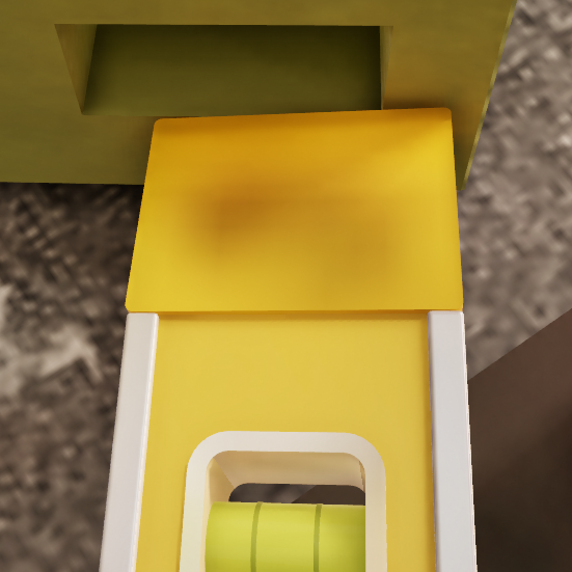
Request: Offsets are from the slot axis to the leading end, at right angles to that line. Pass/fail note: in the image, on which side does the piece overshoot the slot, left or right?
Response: Right
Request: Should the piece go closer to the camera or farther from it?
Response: Closer
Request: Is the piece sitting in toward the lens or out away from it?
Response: out
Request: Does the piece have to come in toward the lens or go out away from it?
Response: in
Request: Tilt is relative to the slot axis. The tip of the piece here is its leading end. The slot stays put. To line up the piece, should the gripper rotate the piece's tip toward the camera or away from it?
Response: Rotate the tip 3° away from the camera.
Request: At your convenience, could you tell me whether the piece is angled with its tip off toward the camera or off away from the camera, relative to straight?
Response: Toward
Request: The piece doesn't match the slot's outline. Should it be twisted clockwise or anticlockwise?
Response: clockwise
